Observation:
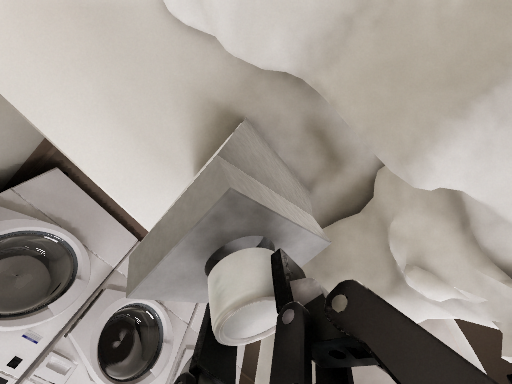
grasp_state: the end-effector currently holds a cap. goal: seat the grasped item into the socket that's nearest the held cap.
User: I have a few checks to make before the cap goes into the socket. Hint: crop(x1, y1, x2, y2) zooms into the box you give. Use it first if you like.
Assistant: crop(150, 170, 330, 350)
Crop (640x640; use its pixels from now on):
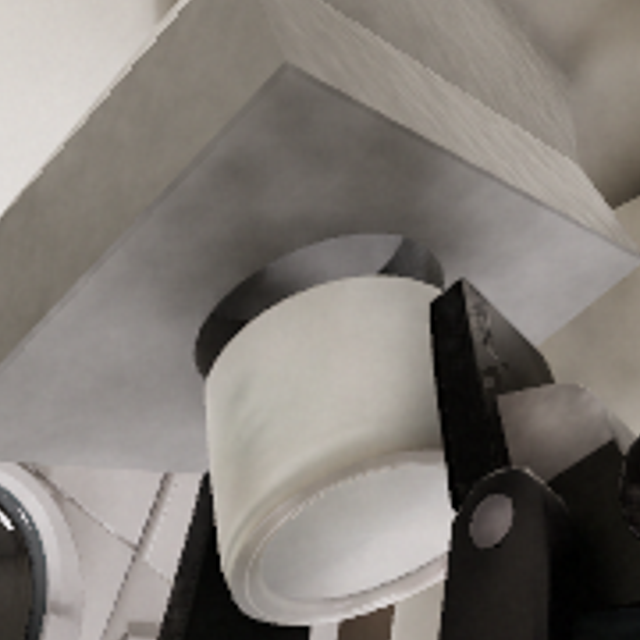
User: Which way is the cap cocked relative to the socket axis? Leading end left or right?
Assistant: right
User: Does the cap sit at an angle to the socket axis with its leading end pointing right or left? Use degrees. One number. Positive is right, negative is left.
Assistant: 4
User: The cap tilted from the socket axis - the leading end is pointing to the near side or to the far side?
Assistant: far side
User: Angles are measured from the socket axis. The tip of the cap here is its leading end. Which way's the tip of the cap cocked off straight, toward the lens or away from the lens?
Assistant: Away
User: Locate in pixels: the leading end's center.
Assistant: (345, 369)
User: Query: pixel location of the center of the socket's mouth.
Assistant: (327, 322)
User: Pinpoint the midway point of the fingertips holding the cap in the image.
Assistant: (370, 409)
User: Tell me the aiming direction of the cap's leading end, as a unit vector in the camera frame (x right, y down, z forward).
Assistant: [-0.25, -0.56, 0.79]
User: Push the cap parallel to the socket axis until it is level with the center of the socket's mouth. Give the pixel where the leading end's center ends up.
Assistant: (326, 315)
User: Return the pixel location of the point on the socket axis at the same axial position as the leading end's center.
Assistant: (345, 375)
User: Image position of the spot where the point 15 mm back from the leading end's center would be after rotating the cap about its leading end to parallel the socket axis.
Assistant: (376, 458)
